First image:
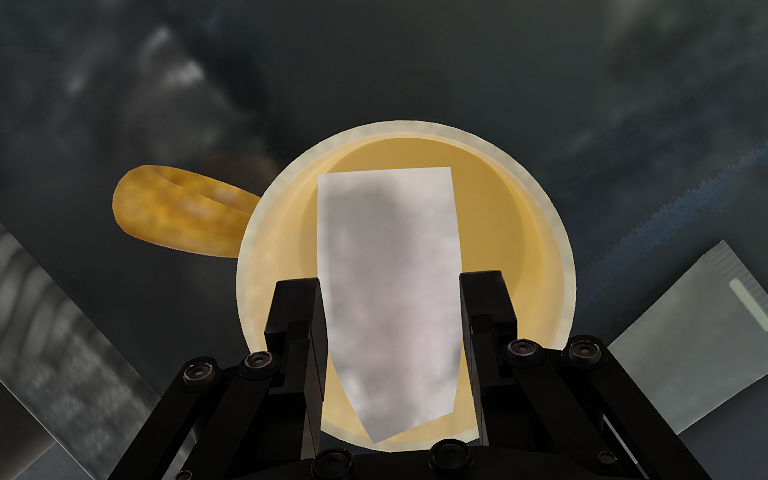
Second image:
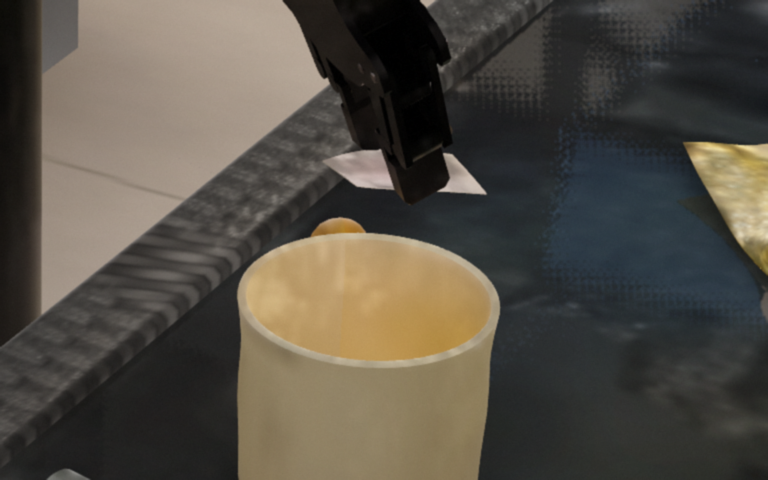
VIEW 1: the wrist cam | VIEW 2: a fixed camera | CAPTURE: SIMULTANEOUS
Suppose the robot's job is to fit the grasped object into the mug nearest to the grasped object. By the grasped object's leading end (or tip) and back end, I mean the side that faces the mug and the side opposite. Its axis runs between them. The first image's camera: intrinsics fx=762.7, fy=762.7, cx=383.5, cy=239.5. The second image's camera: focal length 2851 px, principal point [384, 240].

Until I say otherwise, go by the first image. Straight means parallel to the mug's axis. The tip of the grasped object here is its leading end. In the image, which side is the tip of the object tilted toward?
Left

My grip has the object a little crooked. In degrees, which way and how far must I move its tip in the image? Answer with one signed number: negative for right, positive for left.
-2°

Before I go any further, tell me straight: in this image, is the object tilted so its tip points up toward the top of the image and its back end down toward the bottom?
No

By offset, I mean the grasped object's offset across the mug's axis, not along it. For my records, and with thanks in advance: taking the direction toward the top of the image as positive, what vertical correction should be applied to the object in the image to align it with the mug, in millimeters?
-4.8 mm

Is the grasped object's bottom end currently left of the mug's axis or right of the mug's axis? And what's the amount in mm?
Left, 0.8 mm

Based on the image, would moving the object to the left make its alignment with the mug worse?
Yes
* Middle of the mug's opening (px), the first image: [403, 293]
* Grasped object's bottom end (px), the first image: [391, 322]
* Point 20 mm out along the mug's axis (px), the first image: [400, 312]
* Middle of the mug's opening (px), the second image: [369, 295]
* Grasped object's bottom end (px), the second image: [388, 175]
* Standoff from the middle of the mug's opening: 46.9 mm
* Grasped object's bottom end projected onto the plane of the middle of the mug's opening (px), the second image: [381, 292]
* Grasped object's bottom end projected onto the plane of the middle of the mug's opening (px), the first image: [400, 275]
